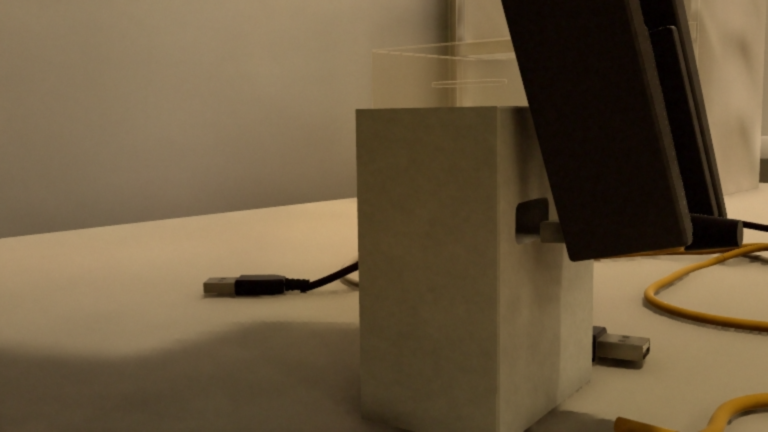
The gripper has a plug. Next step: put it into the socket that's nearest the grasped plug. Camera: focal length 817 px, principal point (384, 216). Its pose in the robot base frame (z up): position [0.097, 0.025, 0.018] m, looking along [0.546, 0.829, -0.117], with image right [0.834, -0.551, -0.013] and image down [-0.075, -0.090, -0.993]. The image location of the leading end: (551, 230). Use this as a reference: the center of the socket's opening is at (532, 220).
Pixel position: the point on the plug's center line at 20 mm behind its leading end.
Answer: (641, 231)
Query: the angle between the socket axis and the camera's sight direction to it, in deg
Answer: 67°
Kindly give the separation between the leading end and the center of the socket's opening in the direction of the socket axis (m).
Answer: 0.0022 m
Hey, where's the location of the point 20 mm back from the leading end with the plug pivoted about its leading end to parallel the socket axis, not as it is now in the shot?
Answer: (642, 236)
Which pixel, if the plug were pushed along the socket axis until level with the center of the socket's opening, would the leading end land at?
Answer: (542, 229)
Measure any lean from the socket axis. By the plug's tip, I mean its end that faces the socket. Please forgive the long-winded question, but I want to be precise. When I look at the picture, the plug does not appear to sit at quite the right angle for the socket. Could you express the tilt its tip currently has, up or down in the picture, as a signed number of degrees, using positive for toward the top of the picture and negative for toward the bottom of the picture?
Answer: -3°
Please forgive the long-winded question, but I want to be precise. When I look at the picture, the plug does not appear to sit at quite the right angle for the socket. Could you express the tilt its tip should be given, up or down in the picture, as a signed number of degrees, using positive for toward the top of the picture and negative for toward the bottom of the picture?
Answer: +3°
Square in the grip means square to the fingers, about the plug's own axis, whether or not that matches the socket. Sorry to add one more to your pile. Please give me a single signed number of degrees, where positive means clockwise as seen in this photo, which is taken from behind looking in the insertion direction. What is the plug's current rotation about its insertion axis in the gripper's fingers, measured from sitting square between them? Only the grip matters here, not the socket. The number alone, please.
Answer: 6
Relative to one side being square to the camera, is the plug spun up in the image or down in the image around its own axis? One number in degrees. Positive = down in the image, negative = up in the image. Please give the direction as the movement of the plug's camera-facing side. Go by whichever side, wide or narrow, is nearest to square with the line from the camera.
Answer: +6
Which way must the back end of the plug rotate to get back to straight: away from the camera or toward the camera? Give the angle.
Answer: Away from the camera, 2°
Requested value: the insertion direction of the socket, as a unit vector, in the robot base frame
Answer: [-0.38, 0.92, 0.00]
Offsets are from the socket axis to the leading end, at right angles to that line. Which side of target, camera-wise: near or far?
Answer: Far.
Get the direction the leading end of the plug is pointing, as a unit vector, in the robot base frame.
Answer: [-0.36, 0.93, -0.05]
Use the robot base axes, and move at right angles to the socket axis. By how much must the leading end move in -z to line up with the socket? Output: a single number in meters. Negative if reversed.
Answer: -0.0026
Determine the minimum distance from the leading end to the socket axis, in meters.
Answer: 0.0059 m
